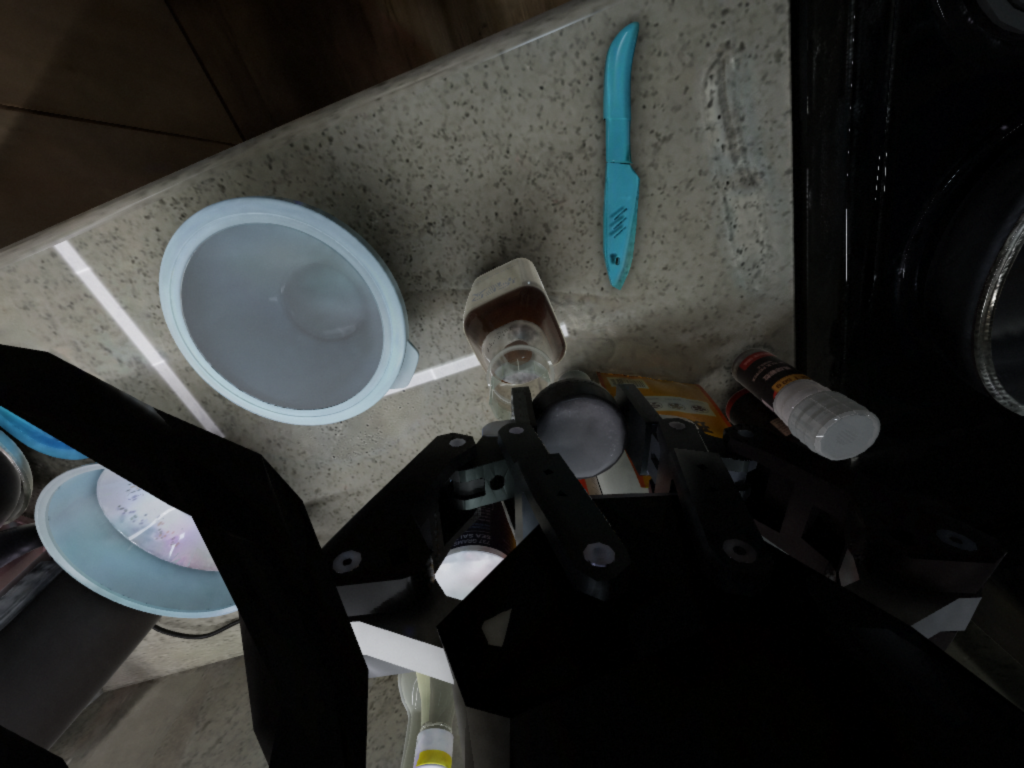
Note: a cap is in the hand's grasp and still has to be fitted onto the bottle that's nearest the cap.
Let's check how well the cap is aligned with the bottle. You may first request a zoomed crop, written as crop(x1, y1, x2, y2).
crop(420, 260, 700, 540)
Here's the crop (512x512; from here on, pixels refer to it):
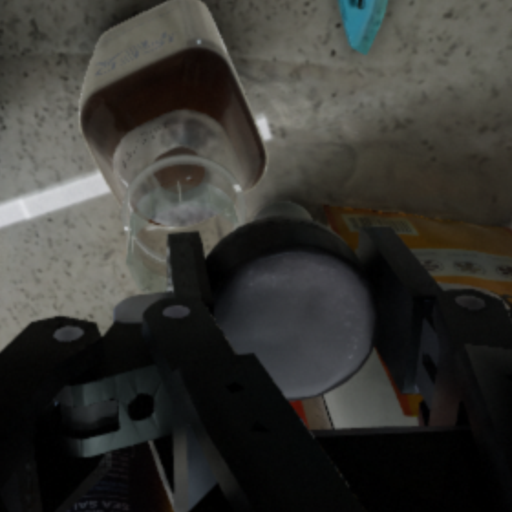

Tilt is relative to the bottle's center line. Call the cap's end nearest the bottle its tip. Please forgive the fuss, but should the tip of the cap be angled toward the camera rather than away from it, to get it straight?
Yes

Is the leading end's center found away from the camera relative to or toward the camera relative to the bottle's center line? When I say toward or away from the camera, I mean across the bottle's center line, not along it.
Toward

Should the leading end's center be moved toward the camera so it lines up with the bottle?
No

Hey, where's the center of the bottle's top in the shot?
[187, 256]

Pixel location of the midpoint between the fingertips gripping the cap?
[276, 267]

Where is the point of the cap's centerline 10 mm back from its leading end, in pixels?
[286, 312]

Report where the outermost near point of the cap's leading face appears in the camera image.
[263, 215]

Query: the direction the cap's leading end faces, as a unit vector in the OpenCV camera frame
[-0.03, -0.35, 0.94]

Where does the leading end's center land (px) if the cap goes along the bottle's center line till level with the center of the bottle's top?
[259, 233]
